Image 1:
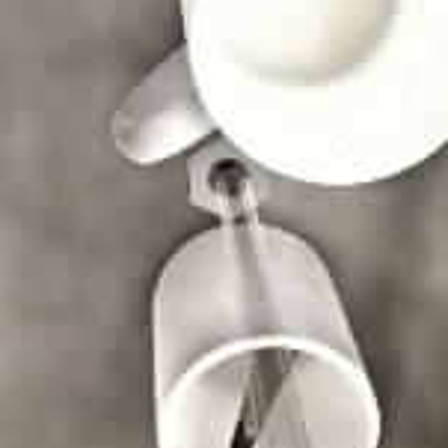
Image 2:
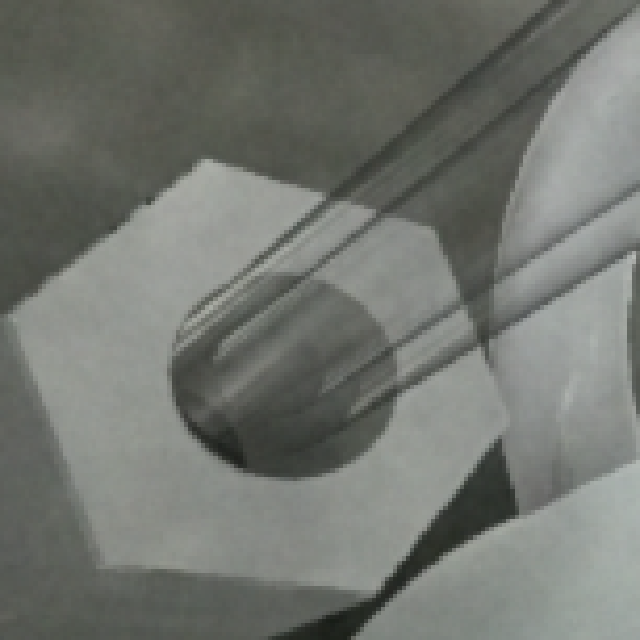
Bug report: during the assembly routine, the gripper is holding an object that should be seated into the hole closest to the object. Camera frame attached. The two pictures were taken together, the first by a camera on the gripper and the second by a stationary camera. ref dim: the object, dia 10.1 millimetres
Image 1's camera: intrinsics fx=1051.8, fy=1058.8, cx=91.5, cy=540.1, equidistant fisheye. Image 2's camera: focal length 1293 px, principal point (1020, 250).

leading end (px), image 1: (232, 185)
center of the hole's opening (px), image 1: (228, 178)
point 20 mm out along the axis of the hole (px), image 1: (234, 202)
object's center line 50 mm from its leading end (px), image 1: (246, 255)
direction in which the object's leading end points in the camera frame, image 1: [0.04, -0.65, 0.76]
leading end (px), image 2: (270, 370)
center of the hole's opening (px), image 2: (291, 374)
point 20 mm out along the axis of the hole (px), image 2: (449, 268)
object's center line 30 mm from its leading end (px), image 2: (532, 178)
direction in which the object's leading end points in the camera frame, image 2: [-0.73, 0.34, 0.59]
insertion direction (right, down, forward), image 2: [-0.74, 0.33, 0.59]
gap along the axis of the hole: 2.0 mm
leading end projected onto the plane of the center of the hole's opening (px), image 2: (257, 379)
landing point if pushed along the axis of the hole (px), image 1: (231, 183)

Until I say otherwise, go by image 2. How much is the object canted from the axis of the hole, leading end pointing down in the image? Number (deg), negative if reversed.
1

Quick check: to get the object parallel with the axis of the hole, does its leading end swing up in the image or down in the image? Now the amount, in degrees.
up, 1°

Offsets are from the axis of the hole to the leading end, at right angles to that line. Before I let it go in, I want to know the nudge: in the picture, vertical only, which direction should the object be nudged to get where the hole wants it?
Up

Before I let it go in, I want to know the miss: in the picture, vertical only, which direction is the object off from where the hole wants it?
Down

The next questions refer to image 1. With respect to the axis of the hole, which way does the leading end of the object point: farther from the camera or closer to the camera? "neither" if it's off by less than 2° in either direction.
neither
